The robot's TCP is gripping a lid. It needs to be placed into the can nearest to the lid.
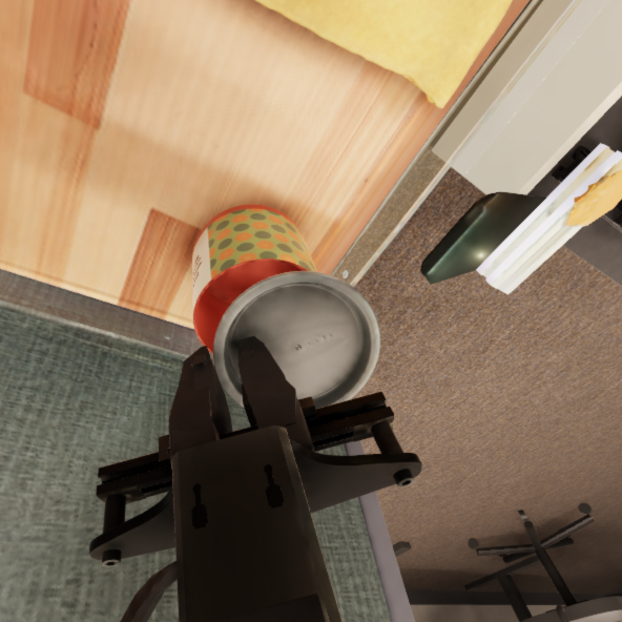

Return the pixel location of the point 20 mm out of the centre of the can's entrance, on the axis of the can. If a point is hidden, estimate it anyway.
(267, 348)
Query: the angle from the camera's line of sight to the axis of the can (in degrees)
40°
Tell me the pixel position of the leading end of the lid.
(295, 346)
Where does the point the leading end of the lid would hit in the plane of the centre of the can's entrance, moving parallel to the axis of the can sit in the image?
(283, 304)
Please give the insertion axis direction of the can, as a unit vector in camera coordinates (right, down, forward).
[-0.13, -0.71, 0.69]
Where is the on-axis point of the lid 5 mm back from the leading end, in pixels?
(297, 352)
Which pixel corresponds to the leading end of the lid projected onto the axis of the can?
(270, 362)
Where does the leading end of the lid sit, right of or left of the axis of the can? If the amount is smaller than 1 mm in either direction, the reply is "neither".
Right
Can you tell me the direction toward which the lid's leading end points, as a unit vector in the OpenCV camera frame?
[-0.07, -0.50, 0.86]
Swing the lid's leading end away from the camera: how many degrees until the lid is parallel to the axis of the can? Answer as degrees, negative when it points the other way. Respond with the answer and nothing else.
-16
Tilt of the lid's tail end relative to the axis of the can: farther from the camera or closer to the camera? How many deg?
Closer, 16°
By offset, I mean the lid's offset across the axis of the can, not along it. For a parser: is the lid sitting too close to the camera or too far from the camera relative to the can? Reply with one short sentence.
It is too close to the camera.
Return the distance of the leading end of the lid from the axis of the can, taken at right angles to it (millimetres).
12.8 mm
